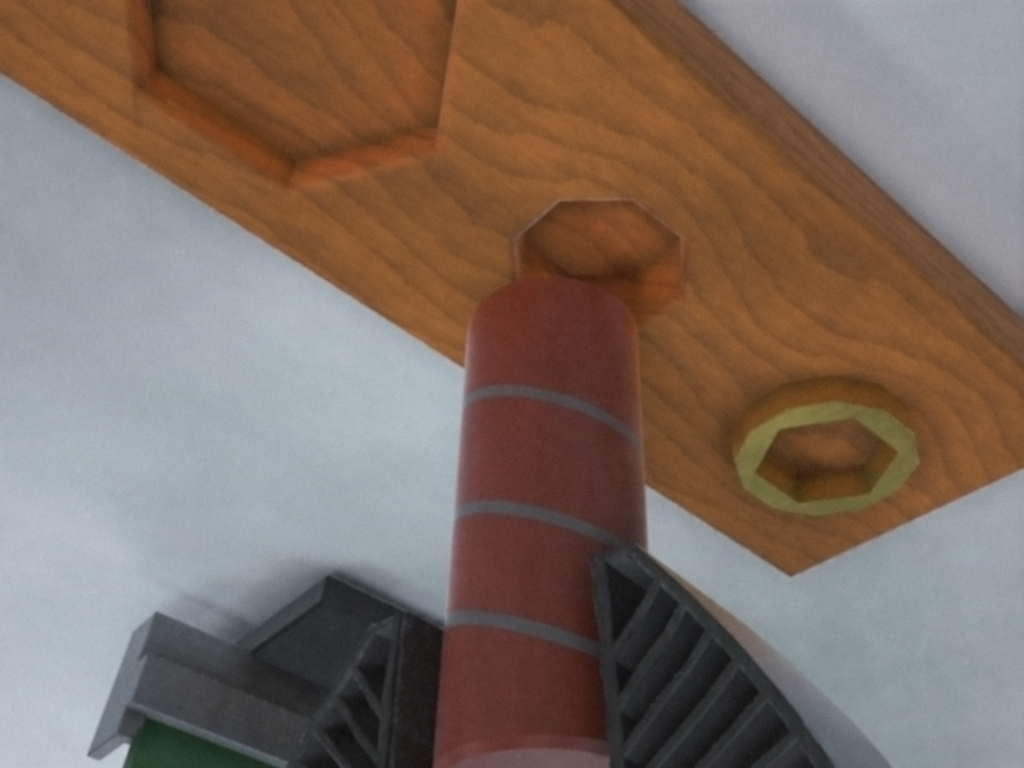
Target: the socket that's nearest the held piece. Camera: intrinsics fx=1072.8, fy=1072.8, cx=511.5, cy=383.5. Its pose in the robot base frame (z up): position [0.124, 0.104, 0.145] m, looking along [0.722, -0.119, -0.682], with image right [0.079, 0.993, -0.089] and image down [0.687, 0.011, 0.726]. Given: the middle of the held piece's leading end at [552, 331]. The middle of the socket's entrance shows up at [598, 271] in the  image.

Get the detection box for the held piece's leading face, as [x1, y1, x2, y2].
[468, 271, 636, 383]
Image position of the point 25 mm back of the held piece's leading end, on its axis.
[550, 477]
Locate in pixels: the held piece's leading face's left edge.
[467, 328]
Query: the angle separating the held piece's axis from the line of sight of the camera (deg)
48
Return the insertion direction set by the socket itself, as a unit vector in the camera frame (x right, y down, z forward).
[0.09, -0.73, 0.68]
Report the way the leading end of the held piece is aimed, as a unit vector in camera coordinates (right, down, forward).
[0.03, -0.78, 0.63]
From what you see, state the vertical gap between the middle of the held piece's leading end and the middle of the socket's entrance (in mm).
16.5
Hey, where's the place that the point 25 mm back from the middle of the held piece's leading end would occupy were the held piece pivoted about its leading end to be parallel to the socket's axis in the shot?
[539, 467]
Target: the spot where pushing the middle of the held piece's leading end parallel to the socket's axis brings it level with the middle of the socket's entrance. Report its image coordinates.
[558, 256]
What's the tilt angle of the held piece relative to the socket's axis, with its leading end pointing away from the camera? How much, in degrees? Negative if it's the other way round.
-4
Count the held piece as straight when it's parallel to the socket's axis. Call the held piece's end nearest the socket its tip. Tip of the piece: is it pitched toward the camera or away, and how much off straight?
Toward, 4°
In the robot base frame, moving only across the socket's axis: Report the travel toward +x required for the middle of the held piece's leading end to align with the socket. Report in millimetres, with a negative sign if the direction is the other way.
3.0
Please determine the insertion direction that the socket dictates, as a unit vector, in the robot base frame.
[0.00, 0.00, -1.00]
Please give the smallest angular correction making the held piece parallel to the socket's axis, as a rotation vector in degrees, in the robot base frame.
[3, -5, 0]
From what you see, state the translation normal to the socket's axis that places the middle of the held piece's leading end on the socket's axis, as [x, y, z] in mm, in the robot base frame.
[3.0, 6.0, 0.0]
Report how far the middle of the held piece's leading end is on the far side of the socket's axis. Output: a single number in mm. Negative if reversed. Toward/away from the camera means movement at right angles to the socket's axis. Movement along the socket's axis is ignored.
-2.4
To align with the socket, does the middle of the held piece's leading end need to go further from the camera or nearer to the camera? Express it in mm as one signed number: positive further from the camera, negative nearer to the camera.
2.4
